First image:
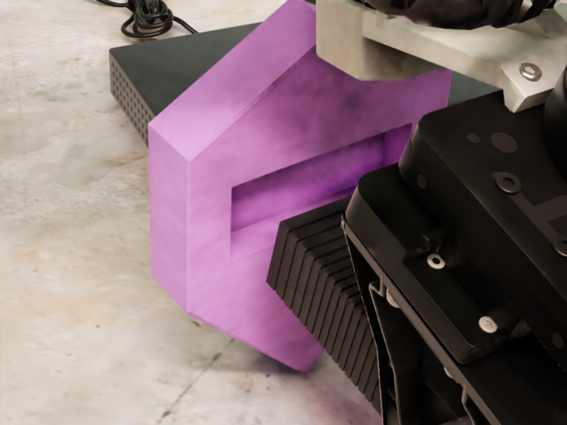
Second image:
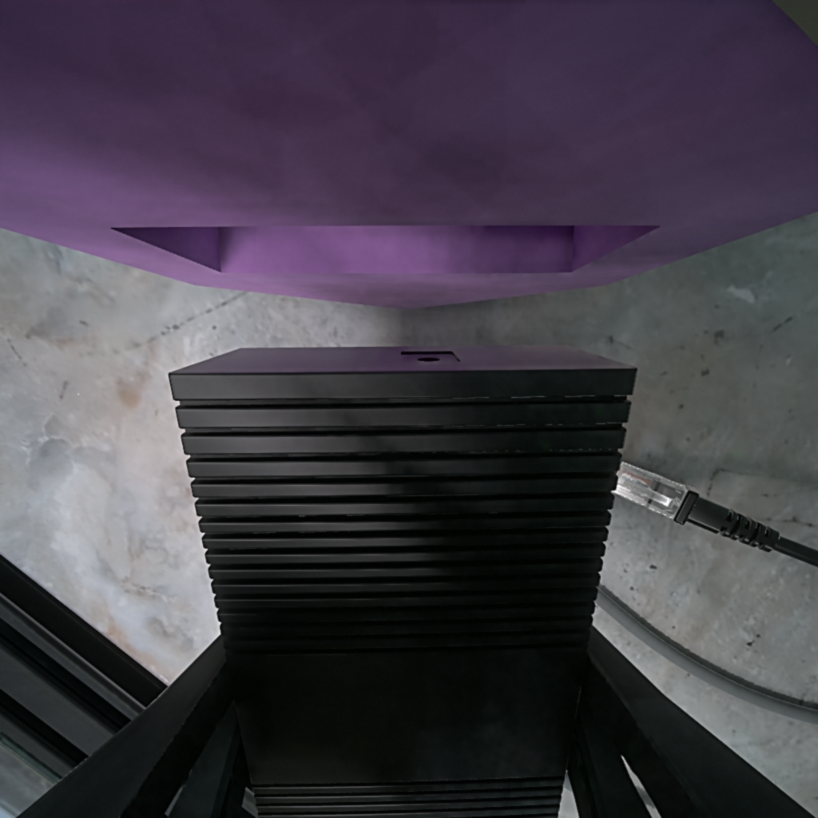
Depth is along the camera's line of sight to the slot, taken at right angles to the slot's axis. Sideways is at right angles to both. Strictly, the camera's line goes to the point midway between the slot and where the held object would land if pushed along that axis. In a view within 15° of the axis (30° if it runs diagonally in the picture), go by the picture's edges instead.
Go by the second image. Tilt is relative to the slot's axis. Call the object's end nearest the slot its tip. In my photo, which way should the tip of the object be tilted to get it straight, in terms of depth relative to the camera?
Away from the camera

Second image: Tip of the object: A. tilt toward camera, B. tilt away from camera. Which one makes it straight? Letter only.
B

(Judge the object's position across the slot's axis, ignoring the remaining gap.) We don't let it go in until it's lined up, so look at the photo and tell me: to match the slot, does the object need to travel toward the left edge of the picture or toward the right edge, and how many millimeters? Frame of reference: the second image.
Toward the left edge, 2.6 mm

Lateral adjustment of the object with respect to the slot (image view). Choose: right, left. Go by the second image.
Left

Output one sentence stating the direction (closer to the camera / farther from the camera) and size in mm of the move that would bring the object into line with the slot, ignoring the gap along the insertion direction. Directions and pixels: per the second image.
Move it 1.5 mm closer to the camera.

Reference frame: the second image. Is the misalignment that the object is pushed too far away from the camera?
Yes

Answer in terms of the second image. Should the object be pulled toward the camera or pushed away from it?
pulled
